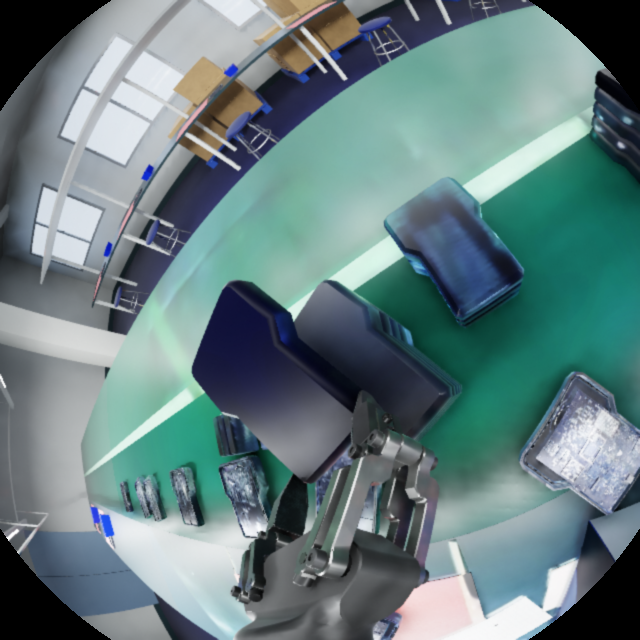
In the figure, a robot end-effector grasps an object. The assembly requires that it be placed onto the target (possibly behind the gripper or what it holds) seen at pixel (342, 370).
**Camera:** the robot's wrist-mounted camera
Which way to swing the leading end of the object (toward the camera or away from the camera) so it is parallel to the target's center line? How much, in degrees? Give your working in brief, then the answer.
Leading end at (277, 381)
20 mm back along its center line: (260, 387)
If it were straight, that would be at (257, 379)
The difference has a component of 2.7 px toward the camera
At about 0.95 px/mm, that's 2.7 / 0.95 = 2.8 mm
Its back end leans asin(2.8 / 20) = 8° that way, so its leading end points away from the camera
=> 8 deg toward

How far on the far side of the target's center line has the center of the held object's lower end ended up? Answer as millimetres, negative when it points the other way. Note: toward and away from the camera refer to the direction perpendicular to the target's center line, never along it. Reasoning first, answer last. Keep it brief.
Leading end at (277, 381), target at (342, 370)
Gap along the axis ≈ 26.1 mm
Pushed straight on, it lands at (298, 382)
Its miss has a component of 42.4 px away from the camera
Scale that way ≈ 1.03 px/mm
Offset = 42.4 / 1.03 = 41.2 mm
=> +41.2

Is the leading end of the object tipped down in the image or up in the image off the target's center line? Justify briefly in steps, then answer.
Leading end at (277, 381)
20 mm back along its center line: (260, 387)
If it were straight, that would be at (257, 379)
The difference has a component of 6.8 px down in the image
At about 1.41 px/mm, that's 6.8 / 1.41 = 4.8 mm
Its back end leans asin(4.8 / 20) = 14° that way, so its leading end points up in the image
=> up

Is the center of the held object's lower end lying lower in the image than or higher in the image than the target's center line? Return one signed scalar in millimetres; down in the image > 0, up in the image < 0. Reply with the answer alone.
+12.3
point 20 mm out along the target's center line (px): (327, 368)
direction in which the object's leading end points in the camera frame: [0.45, -0.02, 0.89]
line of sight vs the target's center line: 30 deg
